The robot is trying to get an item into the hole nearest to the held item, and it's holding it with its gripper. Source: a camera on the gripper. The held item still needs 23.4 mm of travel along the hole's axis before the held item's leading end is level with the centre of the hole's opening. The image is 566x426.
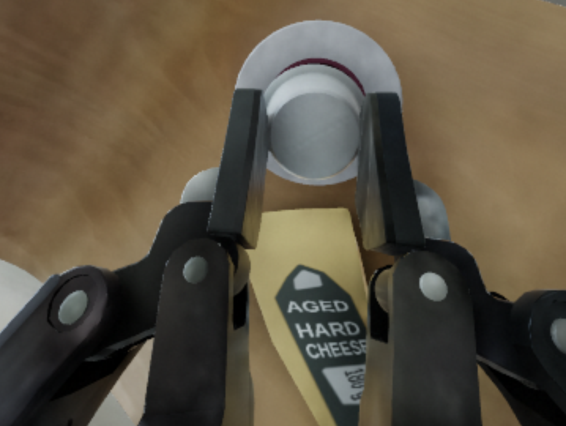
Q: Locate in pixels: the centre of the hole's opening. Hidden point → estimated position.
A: [315, 109]

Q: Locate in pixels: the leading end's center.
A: [313, 120]

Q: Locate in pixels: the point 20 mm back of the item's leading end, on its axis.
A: [314, 134]

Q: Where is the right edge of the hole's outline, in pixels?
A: [363, 111]

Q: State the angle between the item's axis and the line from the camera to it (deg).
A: 12 deg

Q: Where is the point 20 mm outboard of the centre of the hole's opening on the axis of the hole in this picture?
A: [314, 122]

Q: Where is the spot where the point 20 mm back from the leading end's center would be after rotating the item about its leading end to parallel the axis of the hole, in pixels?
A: [310, 138]

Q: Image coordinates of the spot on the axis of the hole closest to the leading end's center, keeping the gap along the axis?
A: [313, 125]

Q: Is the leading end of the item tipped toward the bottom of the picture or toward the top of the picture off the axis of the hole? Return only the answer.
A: Down

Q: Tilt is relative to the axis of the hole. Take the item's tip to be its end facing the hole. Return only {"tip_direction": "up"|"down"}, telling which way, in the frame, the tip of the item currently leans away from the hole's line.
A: {"tip_direction": "down"}

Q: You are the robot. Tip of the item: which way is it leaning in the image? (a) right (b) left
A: b

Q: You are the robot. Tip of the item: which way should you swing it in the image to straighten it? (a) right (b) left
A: a

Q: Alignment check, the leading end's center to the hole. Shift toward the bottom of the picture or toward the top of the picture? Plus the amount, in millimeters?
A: Down, 2 mm
